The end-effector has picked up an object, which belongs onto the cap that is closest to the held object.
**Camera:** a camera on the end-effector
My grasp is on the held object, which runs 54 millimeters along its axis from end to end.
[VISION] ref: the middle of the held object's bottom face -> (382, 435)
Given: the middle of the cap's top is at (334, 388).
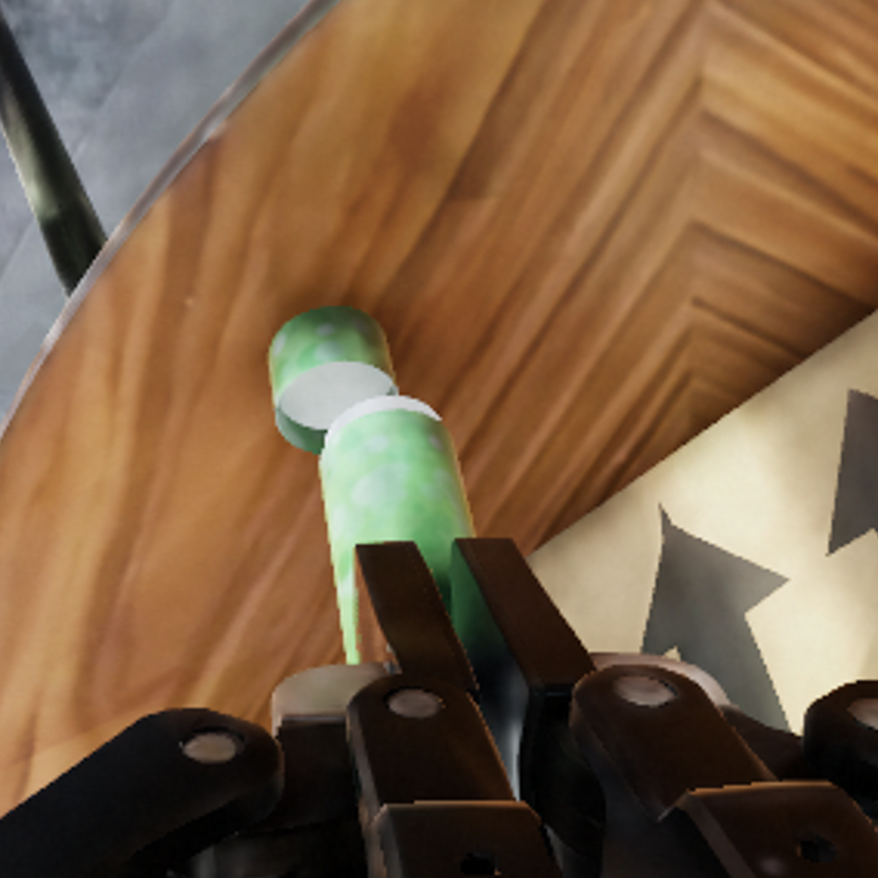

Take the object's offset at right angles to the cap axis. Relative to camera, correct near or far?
Far
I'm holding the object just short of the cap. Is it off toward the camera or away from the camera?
It's off toward the camera.
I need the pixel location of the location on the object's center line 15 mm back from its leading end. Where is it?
(398, 515)
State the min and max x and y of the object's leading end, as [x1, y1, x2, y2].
[323, 390, 441, 477]
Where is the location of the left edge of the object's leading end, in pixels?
(323, 446)
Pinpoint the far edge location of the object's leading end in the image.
(389, 475)
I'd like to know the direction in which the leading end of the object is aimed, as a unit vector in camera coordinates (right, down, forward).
[-0.04, -0.74, 0.67]
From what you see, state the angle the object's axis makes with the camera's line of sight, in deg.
45°
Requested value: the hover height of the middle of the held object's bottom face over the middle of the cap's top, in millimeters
18.3 mm
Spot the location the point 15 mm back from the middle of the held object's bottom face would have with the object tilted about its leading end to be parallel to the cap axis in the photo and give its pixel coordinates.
(398, 514)
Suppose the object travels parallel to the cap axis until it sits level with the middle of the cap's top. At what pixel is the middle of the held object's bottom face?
(364, 348)
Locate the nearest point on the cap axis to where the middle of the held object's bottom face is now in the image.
(349, 475)
